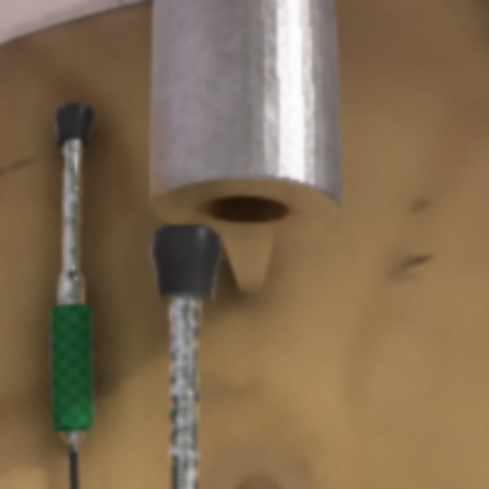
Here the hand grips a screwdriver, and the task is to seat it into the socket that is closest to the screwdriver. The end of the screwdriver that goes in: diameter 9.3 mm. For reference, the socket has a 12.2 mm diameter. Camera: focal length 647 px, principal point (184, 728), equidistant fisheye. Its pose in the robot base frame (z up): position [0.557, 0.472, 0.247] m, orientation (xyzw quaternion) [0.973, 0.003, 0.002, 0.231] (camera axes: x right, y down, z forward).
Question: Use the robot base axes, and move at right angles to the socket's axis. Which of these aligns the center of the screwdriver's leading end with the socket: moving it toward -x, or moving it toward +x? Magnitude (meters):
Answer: 0.0084 m +x
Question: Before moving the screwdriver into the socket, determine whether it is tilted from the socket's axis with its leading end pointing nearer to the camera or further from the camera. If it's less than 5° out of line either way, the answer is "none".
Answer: none
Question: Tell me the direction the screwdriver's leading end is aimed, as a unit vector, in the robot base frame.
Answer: [0.00, 1.00, -0.04]
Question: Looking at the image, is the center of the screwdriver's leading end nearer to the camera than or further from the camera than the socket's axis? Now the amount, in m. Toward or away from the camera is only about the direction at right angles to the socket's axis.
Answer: 0.0056 m nearer
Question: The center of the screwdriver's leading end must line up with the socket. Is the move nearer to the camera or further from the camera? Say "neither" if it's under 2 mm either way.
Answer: further
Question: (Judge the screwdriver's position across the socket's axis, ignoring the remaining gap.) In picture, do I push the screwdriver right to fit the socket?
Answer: Yes
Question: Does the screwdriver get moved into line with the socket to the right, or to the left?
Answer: right
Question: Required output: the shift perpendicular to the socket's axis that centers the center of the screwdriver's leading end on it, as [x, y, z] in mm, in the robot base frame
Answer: [8.4, 0.0, -5.2]
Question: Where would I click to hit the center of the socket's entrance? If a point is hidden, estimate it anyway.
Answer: (246, 210)
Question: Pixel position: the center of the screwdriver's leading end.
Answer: (186, 232)
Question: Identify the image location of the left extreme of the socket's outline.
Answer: (202, 209)
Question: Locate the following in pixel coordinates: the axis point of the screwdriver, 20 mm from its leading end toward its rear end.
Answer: (185, 368)
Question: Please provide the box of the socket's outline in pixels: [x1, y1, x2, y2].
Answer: [202, 196, 289, 222]
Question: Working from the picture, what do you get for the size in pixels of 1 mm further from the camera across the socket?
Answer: 2.1
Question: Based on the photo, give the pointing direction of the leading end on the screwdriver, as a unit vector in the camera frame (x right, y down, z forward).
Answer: [0.01, -0.91, -0.41]
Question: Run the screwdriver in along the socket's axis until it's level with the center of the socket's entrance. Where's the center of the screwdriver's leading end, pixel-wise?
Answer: (186, 197)
